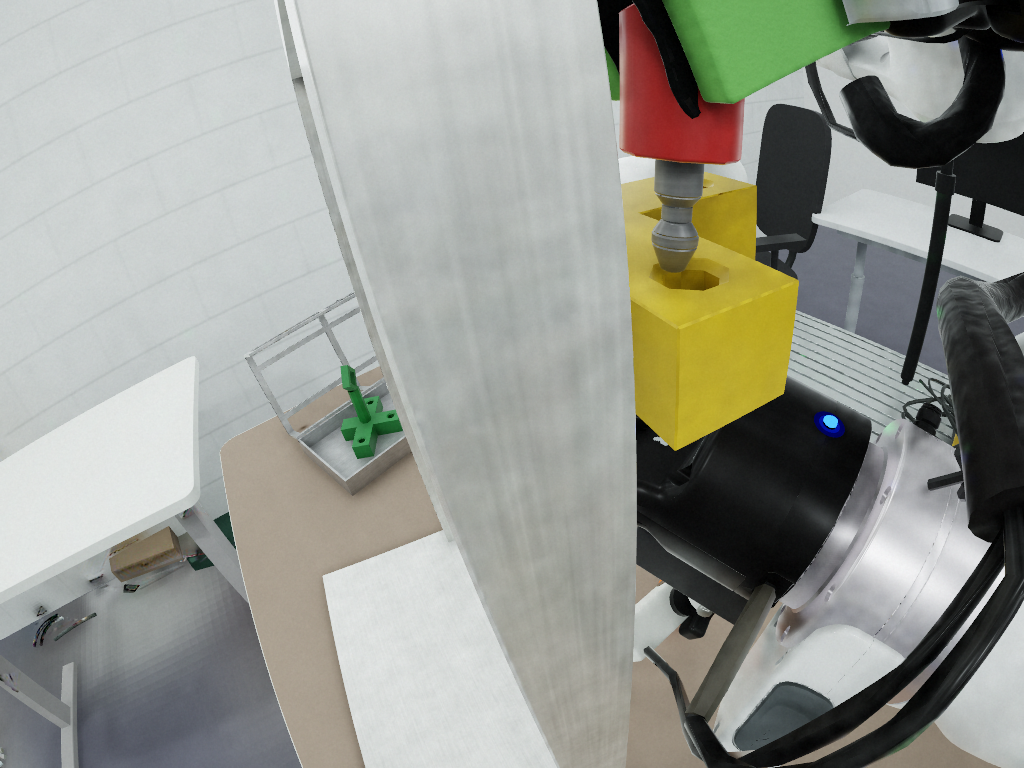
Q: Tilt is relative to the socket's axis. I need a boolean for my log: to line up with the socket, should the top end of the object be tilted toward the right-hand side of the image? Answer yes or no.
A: no
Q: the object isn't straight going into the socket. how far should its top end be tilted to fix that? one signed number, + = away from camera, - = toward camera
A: -6°
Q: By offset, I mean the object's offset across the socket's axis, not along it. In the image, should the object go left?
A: No
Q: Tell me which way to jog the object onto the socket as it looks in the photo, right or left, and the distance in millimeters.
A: Right, 2.7 millimeters
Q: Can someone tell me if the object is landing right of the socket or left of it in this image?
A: It's landing left of it.
